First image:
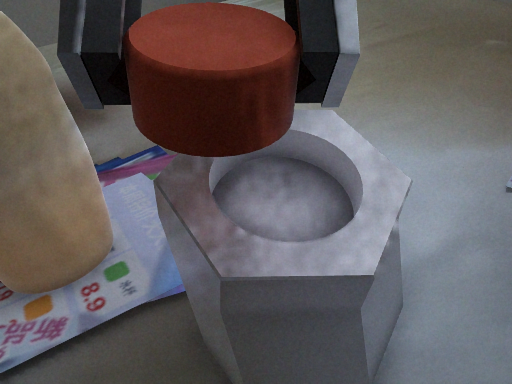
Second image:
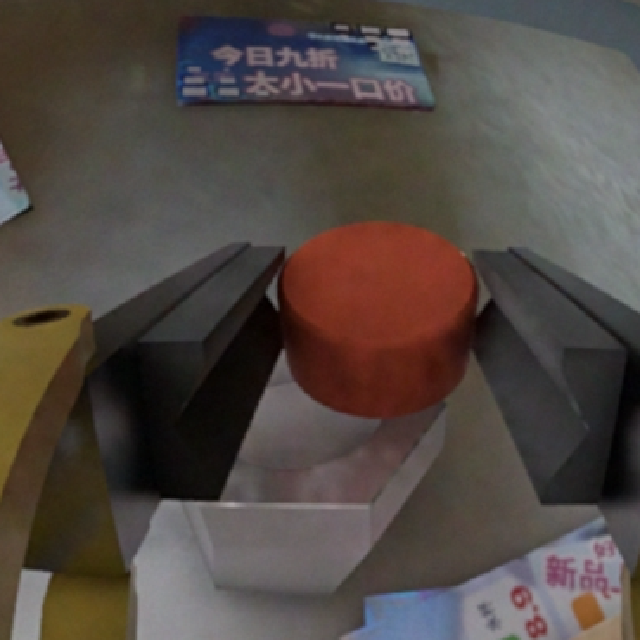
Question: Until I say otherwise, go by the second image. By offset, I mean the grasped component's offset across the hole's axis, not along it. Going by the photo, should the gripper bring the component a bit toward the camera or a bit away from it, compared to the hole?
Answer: A bit away from the camera, 6.6 mm.
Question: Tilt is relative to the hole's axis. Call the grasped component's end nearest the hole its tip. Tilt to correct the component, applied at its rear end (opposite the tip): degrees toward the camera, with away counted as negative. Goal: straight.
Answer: -7°
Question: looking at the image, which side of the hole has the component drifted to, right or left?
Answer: right
